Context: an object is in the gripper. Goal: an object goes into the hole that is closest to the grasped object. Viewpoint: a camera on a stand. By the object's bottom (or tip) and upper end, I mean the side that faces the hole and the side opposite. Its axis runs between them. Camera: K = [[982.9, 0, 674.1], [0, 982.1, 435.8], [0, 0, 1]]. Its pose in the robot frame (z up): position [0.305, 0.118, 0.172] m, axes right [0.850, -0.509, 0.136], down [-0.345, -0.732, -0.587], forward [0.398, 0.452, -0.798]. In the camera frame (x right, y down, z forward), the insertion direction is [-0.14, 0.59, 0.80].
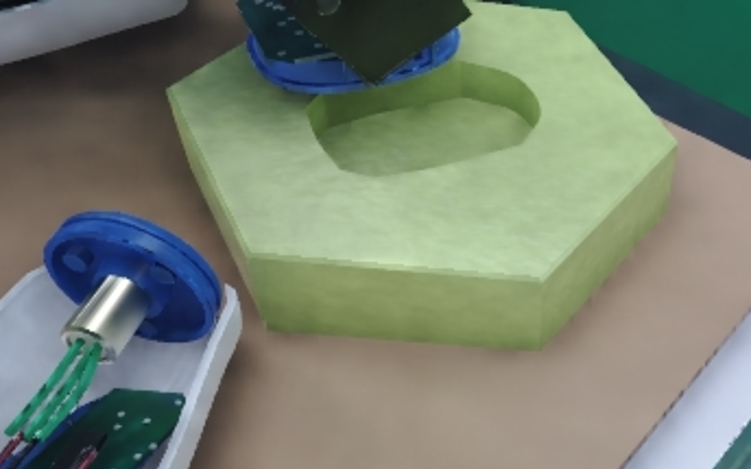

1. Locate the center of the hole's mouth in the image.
[429, 114]
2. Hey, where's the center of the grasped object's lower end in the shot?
[360, 53]
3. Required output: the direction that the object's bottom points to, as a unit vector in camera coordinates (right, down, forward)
[-0.13, 0.59, 0.79]
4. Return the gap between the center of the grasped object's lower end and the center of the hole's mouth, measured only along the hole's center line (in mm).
1.3
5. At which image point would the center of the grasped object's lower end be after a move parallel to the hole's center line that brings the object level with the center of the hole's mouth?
[360, 58]
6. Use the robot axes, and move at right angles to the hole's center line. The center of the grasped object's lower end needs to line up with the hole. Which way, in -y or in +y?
-y
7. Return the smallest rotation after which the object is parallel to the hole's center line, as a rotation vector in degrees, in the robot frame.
[1, 0, 0]
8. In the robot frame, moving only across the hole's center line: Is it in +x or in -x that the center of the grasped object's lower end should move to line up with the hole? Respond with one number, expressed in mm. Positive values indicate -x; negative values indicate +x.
-6.6
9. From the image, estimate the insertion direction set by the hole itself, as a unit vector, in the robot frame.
[0.00, 0.00, -1.00]
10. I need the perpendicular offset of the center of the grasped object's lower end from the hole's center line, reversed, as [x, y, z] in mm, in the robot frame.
[6.6, -25.0, 0.0]
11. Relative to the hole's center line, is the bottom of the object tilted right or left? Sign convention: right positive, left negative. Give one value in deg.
0
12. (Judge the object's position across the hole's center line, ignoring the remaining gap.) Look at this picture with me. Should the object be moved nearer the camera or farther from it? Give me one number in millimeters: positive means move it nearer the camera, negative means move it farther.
+21.7 mm
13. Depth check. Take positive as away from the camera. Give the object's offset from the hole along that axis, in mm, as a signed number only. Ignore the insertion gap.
+21.7
